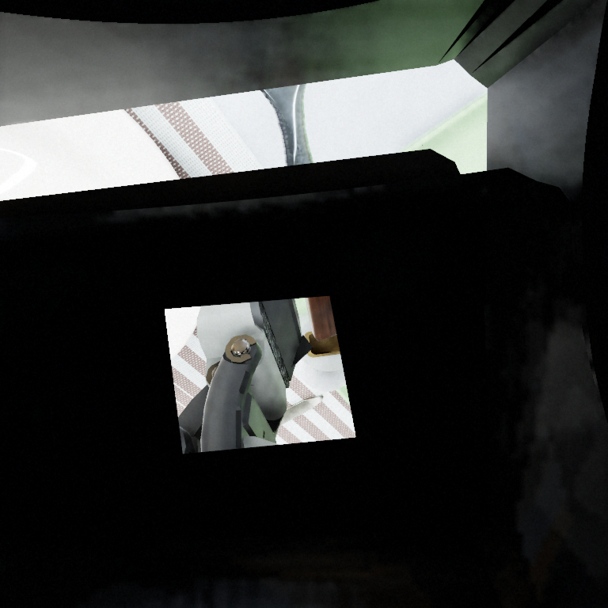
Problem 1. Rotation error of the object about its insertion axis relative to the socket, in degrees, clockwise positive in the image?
-14

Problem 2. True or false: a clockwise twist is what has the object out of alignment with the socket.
False

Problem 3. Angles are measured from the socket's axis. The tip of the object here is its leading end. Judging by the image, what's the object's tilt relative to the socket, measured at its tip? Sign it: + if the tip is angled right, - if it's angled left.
6°

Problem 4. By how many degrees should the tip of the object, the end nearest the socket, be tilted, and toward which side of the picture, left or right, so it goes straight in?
6° to the left

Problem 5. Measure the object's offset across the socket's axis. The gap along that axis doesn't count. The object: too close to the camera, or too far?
Too far

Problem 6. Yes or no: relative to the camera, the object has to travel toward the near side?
Yes

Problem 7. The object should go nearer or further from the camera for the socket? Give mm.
Nearer, 3 mm.

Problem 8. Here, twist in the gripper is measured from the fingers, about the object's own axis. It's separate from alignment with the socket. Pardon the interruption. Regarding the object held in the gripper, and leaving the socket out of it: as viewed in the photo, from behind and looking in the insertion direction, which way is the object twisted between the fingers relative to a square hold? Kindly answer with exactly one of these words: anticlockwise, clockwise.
anticlockwise

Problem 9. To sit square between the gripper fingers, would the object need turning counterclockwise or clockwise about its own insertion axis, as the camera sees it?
Clockwise
